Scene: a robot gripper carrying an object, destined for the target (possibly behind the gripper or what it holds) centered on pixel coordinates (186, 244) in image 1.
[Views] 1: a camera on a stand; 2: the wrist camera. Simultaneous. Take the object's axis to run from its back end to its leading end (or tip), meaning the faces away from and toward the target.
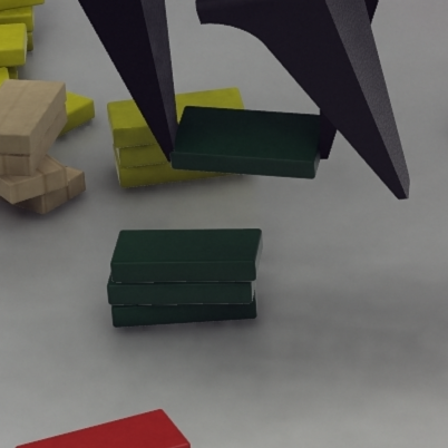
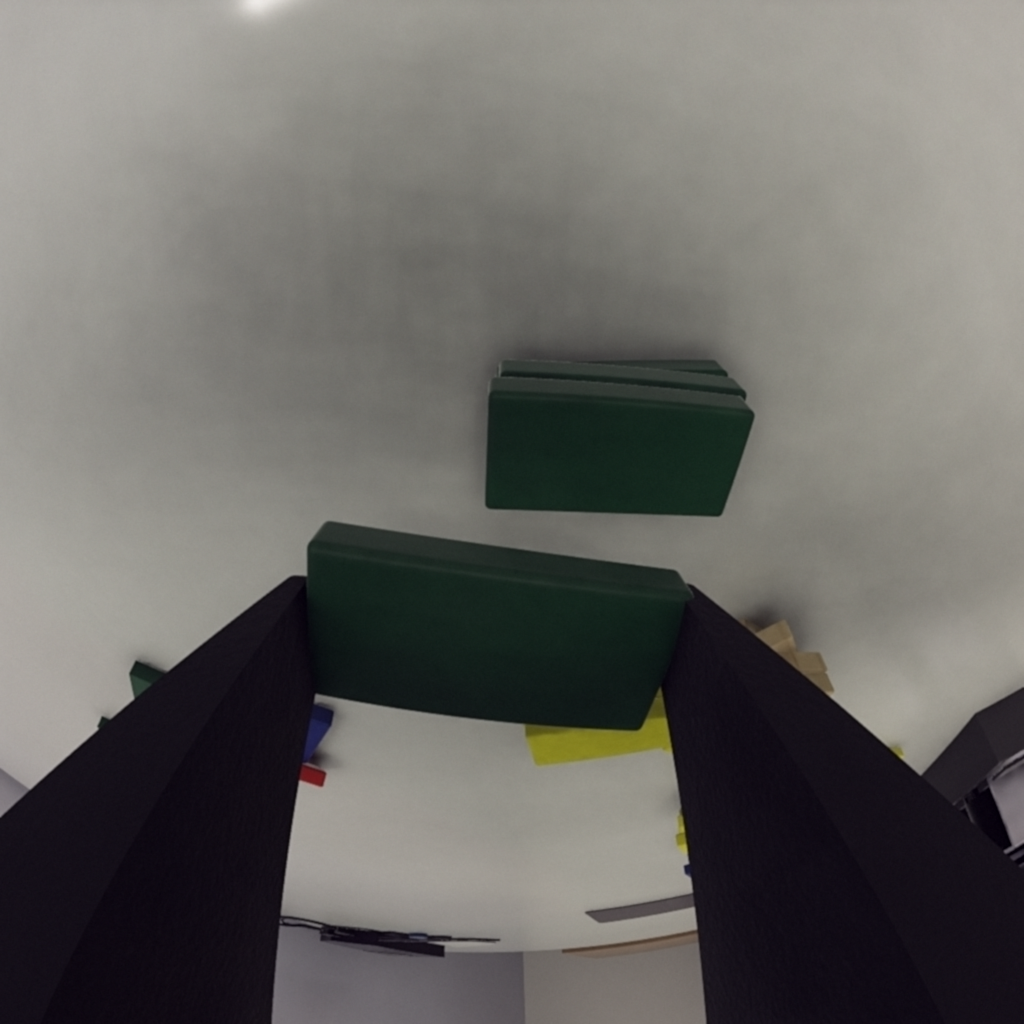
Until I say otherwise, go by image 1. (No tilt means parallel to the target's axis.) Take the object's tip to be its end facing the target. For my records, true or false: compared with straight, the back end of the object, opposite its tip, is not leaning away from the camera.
True
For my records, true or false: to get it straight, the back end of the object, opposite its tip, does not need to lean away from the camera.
False
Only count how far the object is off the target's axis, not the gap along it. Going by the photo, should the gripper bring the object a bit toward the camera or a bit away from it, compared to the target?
A bit toward the camera, 4.2 mm.
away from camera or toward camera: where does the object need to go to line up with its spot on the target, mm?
toward camera, 4.2 mm
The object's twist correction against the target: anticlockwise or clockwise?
The twist correction is anticlockwise.
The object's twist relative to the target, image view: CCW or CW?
CW
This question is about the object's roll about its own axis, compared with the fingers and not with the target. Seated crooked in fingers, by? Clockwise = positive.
+7°
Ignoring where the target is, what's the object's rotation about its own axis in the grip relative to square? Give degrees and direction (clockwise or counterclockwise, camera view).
7° clockwise
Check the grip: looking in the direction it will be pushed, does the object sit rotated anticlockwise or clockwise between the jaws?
It sits rotated clockwise between the jaws.
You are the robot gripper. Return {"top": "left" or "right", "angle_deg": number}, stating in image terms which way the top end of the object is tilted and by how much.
{"top": "left", "angle_deg": 2}
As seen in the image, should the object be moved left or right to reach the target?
Left
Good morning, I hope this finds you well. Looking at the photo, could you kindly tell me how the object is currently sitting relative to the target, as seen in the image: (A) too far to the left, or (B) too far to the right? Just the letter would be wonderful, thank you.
B
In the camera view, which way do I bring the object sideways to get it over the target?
To the left
